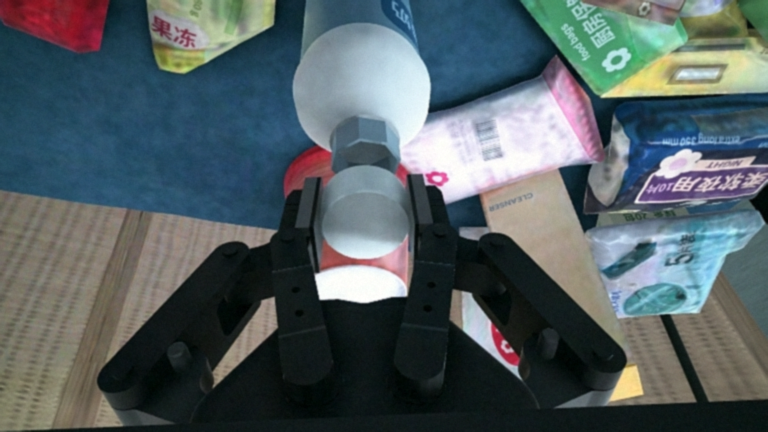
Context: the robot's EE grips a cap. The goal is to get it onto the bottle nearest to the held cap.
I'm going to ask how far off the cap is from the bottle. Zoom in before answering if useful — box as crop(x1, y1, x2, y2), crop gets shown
crop(320, 90, 480, 250)
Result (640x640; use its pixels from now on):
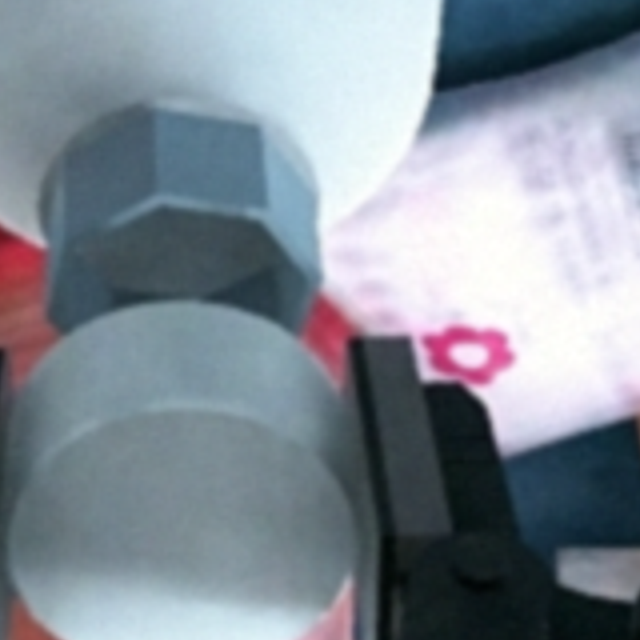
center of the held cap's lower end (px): (179, 446)
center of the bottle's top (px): (184, 299)
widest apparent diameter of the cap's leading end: 341 px
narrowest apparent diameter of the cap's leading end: 273 px
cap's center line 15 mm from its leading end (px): (182, 536)
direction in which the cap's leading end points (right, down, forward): [-0.05, -0.62, 0.78]
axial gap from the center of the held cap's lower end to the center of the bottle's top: 16 mm
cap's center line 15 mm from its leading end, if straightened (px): (184, 558)
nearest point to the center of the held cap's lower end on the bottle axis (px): (190, 408)
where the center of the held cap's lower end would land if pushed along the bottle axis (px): (173, 337)
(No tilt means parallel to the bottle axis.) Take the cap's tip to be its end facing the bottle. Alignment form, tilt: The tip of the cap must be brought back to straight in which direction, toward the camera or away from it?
The tip must be brought back 12° toward the camera.
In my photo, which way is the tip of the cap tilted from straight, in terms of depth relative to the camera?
Away from the camera
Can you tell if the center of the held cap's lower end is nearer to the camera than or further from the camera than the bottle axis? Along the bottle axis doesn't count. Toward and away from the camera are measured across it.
further
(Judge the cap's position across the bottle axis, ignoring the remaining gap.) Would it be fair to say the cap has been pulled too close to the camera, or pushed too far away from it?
pushed
